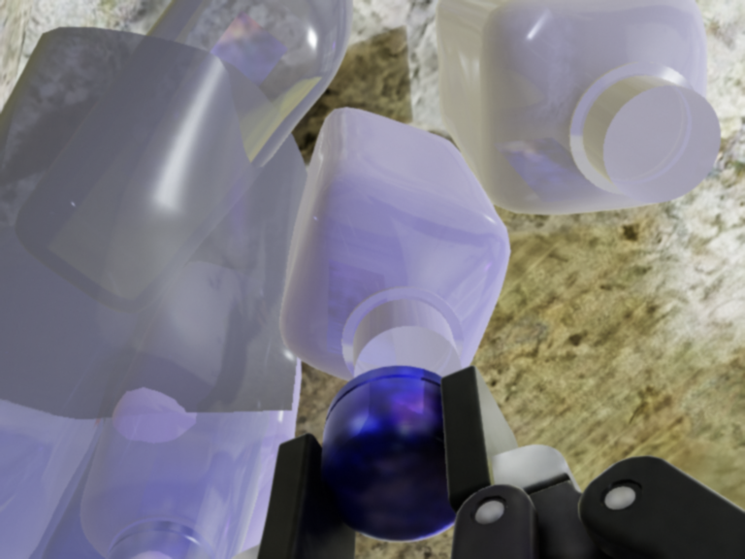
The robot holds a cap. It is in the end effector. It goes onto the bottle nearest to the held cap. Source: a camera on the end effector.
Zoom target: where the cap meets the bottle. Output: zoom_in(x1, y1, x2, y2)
zoom_in(260, 259, 560, 559)
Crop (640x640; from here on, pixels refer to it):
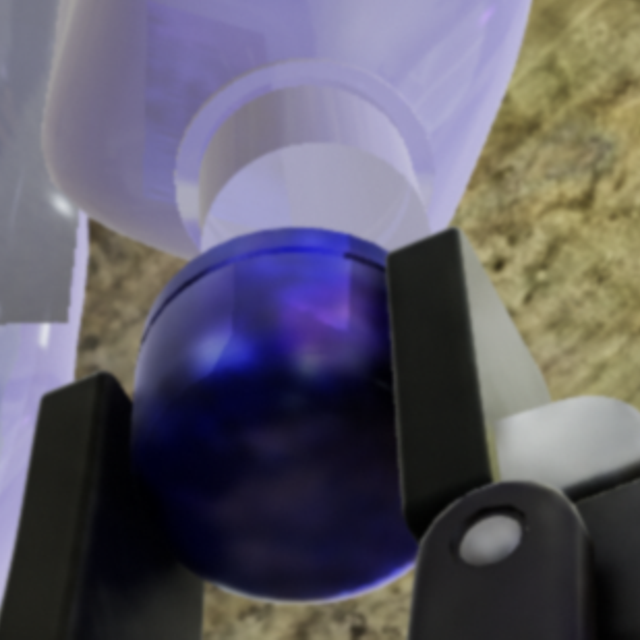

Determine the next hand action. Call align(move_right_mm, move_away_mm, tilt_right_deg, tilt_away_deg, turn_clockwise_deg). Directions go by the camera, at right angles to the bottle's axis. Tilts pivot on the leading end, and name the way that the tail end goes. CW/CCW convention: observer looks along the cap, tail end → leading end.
align(3.6, 3.3, 4, -5, 0)

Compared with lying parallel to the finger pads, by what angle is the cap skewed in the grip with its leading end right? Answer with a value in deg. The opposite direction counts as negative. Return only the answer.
0

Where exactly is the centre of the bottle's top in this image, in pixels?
(316, 247)

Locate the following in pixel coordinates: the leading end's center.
(297, 360)

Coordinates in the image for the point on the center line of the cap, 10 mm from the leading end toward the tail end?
(297, 425)

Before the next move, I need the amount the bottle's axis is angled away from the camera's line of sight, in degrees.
28

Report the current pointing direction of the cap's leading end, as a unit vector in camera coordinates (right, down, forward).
[0.02, -0.45, 0.89]

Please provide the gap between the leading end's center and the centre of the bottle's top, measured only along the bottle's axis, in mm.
28.1

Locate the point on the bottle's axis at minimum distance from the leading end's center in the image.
(337, 383)

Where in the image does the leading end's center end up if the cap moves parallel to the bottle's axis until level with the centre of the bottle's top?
(281, 226)
